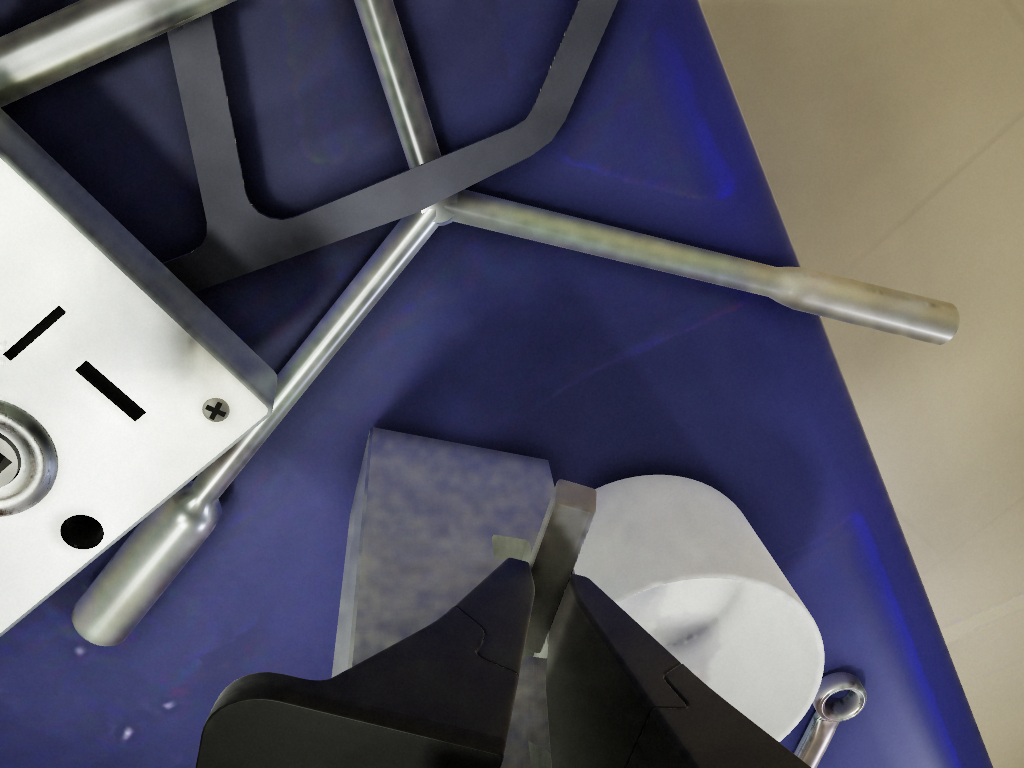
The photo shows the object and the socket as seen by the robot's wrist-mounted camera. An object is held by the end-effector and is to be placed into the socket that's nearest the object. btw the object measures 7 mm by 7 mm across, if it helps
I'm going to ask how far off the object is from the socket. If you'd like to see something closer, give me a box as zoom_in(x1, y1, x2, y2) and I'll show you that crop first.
zoom_in(440, 470, 670, 700)
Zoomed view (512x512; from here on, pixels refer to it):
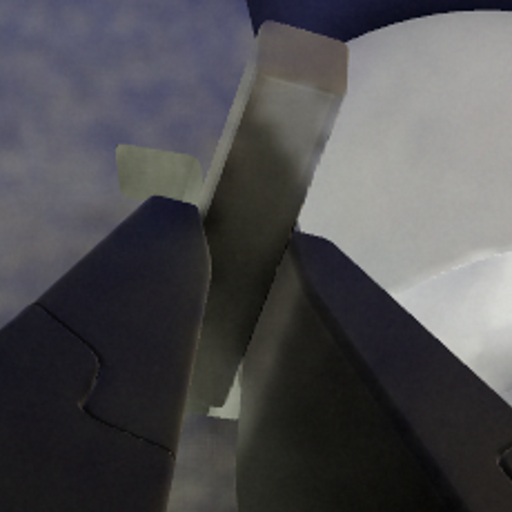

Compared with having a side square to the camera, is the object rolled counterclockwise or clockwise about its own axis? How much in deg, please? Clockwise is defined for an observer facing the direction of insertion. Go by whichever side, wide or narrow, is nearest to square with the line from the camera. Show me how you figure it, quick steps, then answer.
Across its leading end, its midline runs from (145, 358) to (227, 382)
Square to the camera, that would run from (146, 354) to (226, 386)
So it's rolled about 9° counterclockwise
Final answer: 9° counterclockwise

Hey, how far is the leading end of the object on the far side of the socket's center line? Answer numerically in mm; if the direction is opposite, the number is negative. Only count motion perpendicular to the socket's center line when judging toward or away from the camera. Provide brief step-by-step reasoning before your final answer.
Leading end at (186, 370), socket at (190, 377)
Gap along the axis ≈ 3.8 mm
Pushed straight in, it lands at (174, 405)
Its miss has a component of 31.4 px to the near side
Scale that way ≈ 7.8 px/mm
Offset = 31.4 / 7.8 = 4.0 mm
Final answer: -4.0

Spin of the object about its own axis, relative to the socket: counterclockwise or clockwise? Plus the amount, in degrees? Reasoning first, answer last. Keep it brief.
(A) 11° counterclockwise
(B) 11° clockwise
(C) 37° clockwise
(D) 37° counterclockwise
Across its leading end, its midline runs from (145, 358) to (227, 382)
Matched to the socket, that would run from (145, 364) to (227, 376)
So it's rolled about 11° clockwise
Final answer: B

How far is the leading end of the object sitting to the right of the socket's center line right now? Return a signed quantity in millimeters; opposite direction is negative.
-0.5

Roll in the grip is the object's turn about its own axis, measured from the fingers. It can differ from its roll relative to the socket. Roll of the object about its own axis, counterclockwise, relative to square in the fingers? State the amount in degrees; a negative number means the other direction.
-3

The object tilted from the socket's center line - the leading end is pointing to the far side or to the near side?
Far side

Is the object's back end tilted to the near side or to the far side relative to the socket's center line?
Near side

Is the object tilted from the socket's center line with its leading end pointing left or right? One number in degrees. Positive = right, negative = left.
-1

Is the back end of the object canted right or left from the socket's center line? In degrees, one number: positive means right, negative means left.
1
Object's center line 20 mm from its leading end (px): (255, 186)
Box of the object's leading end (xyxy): [140, 329, 231, 413]
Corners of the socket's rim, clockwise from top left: (137, 335), (233, 350), (245, 421), (145, 406)
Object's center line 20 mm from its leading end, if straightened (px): (255, 174)
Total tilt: 4°
